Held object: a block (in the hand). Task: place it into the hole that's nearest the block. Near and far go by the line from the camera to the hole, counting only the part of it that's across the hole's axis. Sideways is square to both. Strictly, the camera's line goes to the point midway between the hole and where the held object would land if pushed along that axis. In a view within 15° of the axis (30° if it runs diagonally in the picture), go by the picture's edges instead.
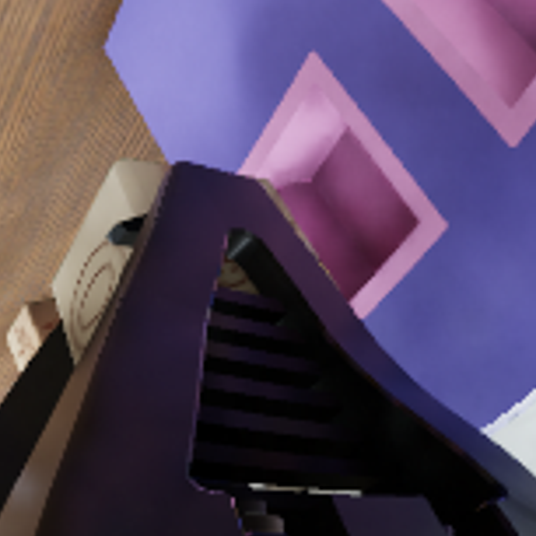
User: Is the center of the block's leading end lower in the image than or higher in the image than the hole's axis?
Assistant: Lower
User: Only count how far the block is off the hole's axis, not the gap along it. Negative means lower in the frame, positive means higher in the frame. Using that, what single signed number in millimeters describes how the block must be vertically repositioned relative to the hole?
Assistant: +13.2 mm
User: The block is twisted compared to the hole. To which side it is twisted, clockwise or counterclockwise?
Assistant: Counterclockwise
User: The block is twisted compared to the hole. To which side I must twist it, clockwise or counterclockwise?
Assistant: Clockwise
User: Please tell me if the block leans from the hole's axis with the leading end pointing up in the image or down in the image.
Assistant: Down
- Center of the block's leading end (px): (268, 303)
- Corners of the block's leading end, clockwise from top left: (274, 178), (357, 307), (259, 428), (198, 299)
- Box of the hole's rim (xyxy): [243, 80, 420, 327]
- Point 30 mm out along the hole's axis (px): (178, 243)
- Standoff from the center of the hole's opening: 0.0152 m
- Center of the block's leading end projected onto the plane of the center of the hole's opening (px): (335, 281)
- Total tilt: 16°
